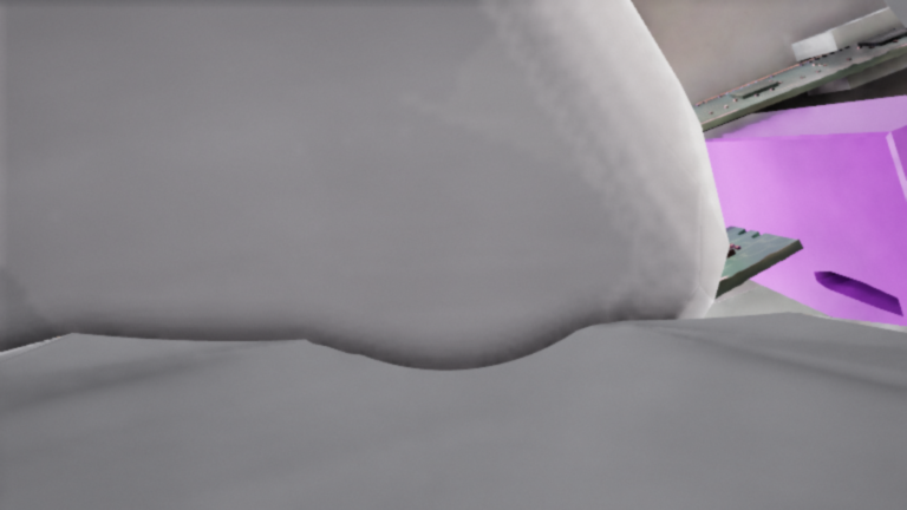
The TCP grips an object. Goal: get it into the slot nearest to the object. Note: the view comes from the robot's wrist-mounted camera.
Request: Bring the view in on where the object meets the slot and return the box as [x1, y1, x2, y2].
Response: [547, 110, 907, 470]
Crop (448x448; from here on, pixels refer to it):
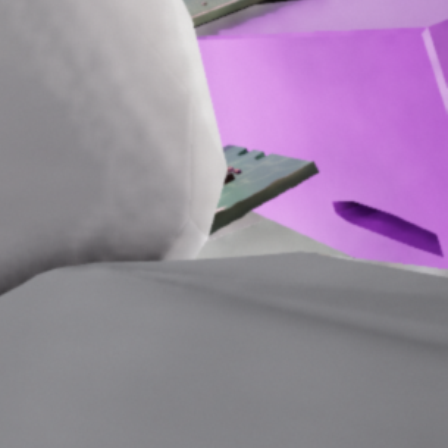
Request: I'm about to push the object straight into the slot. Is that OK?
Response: Not yet. Swing the object's back end 9° toward the top of the picture, pivoting on its leading end. Shift the object 15 mm toward the bottom of the picture and 4 mm further from the camera. Then push it straight in.
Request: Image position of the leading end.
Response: (269, 156)
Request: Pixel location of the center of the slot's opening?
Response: (380, 222)
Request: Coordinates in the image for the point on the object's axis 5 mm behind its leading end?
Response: (239, 173)
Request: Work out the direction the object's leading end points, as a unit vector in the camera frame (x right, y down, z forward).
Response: [0.87, -0.49, -0.03]
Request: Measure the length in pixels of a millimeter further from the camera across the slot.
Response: 2.6
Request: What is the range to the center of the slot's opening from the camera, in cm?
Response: 16.4 cm
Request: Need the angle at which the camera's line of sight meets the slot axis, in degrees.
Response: 70°
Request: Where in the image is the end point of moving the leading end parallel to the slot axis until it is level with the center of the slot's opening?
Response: (347, 126)
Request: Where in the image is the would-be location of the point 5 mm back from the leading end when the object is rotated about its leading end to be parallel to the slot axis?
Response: (236, 168)
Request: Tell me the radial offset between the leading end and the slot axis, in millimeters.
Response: 15 mm
